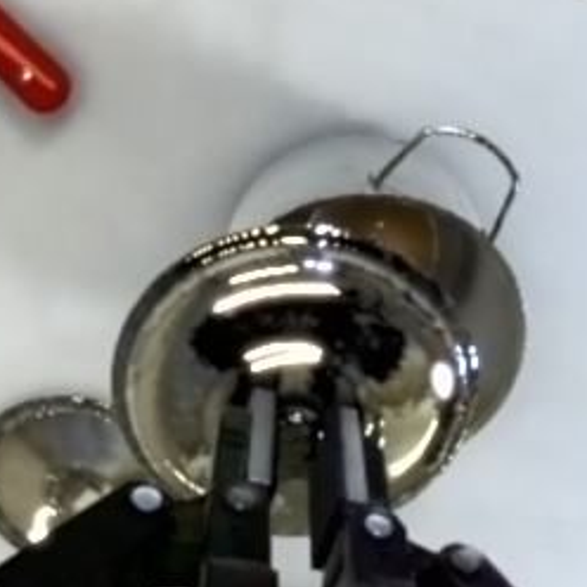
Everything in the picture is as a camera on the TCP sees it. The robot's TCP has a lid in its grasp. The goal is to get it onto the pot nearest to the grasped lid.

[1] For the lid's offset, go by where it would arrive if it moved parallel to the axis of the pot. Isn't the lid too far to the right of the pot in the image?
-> No

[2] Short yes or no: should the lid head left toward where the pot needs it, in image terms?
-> No

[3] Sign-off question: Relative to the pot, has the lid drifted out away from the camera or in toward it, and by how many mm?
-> In toward the camera, 3.1 mm

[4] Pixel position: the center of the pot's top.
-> [366, 347]

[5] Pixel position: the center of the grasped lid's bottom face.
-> [294, 397]

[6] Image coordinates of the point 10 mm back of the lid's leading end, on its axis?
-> [294, 419]

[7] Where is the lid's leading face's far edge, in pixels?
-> [307, 535]

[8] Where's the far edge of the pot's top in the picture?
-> [370, 476]

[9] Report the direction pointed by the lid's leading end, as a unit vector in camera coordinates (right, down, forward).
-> [-0.05, -0.58, 0.81]

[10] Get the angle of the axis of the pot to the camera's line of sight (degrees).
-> 30

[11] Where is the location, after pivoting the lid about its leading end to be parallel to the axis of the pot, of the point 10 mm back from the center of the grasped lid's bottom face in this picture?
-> [294, 420]

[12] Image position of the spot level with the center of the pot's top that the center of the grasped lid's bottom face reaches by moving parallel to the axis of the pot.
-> [294, 342]
